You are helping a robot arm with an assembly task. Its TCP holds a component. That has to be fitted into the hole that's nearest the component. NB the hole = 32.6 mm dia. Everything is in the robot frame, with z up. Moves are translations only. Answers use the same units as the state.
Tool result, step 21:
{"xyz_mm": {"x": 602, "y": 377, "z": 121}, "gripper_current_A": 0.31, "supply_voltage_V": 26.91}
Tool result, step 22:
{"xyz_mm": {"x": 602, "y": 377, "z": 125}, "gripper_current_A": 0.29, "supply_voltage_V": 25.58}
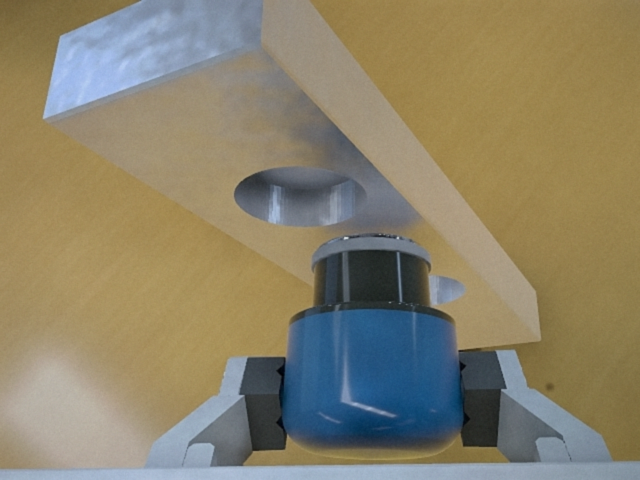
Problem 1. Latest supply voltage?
25.58 V
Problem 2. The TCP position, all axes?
{"x": 602, "y": 377, "z": 125}
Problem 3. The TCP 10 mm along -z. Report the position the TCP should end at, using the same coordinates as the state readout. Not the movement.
{"x": 602, "y": 377, "z": 115}
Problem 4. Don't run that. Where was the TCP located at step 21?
{"x": 602, "y": 377, "z": 121}
